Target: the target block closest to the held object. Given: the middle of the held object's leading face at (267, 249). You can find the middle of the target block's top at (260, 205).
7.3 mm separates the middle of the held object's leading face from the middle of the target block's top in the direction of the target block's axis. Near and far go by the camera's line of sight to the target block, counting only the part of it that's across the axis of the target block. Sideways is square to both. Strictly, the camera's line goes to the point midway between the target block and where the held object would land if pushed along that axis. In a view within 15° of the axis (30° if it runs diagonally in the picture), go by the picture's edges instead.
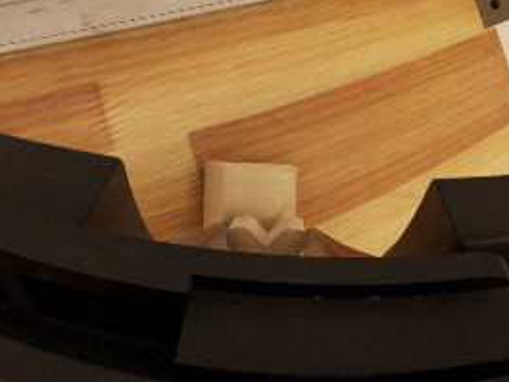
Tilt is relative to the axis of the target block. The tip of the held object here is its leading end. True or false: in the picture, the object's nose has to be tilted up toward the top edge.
False
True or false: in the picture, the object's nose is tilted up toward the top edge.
True
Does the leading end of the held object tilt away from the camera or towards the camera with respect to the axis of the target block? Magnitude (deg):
away, 19.8°
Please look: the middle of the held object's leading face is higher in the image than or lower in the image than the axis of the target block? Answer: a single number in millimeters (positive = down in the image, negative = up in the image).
14.1
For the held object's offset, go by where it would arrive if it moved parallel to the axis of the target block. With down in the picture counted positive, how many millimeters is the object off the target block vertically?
14.1 mm
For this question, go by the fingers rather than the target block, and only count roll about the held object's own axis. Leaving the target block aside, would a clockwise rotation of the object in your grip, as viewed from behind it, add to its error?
No
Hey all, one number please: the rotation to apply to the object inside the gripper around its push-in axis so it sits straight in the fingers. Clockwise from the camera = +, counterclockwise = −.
3.0°
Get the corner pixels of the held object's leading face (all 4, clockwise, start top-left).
(232, 214), (304, 216), (302, 281), (230, 279)
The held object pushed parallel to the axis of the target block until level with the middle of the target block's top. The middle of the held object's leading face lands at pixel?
(260, 245)
